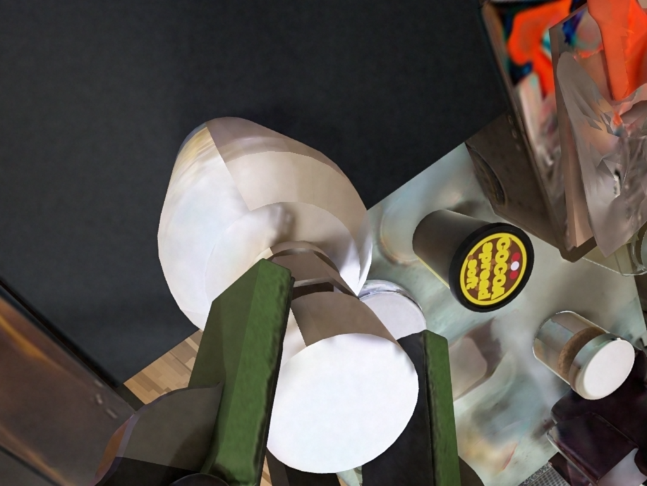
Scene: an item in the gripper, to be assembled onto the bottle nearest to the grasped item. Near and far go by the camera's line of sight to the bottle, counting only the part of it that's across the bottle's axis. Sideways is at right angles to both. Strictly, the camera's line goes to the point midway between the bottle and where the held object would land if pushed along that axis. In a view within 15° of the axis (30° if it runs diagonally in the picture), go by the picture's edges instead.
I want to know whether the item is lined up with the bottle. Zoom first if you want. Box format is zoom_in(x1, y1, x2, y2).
zoom_in(210, 240, 410, 440)
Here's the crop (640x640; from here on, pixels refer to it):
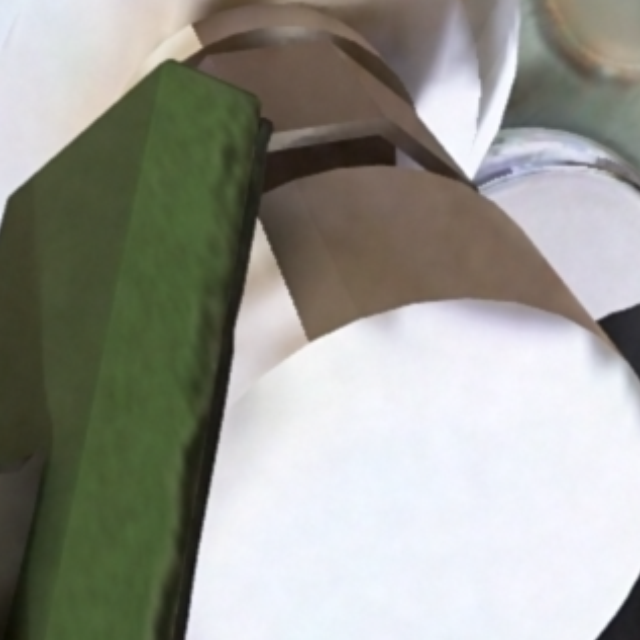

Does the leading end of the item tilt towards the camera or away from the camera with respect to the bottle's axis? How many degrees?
away, 1°

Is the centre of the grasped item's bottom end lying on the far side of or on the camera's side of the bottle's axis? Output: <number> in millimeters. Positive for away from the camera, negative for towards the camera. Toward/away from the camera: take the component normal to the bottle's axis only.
4

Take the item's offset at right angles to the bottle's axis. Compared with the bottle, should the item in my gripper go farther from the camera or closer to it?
It should go closer to the camera.

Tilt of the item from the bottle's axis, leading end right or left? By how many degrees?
right, 2°

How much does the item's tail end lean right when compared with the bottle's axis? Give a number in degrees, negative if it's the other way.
-2

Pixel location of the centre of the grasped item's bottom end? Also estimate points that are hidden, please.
(350,366)

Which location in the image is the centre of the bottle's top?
(323,276)

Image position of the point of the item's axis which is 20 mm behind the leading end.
(432,552)

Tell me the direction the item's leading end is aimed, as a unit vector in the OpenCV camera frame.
[-0.26, -0.32, 0.91]

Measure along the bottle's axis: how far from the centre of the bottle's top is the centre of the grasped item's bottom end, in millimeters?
6 mm

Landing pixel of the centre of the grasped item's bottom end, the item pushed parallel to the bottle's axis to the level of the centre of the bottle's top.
(328,322)
